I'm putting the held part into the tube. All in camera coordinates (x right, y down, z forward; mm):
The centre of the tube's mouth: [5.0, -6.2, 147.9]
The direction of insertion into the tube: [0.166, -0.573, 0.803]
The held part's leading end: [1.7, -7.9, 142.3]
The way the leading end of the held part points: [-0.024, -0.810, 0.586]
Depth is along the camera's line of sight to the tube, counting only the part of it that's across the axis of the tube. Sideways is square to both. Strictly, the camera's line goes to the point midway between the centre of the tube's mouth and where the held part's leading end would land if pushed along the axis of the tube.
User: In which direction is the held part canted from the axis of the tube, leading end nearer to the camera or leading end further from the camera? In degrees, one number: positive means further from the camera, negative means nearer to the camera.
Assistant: -16.3
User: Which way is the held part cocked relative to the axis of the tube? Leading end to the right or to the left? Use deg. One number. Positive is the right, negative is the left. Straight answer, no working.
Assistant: -14.2
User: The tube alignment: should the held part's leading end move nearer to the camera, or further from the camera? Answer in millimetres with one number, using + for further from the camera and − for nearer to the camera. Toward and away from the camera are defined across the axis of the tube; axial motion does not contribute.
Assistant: 4.0
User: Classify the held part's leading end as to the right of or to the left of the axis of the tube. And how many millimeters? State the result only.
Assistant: Left, 3.6 mm
